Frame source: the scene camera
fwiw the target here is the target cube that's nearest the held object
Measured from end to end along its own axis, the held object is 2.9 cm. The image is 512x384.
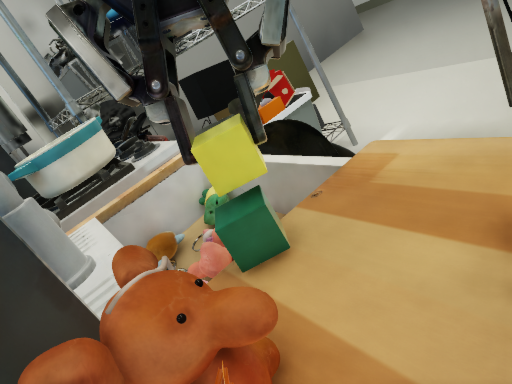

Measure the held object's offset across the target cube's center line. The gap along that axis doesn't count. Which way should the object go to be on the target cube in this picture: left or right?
left

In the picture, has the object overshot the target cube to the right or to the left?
It has overshot to the right.

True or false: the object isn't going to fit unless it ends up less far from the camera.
True

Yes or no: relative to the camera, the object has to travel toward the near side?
Yes
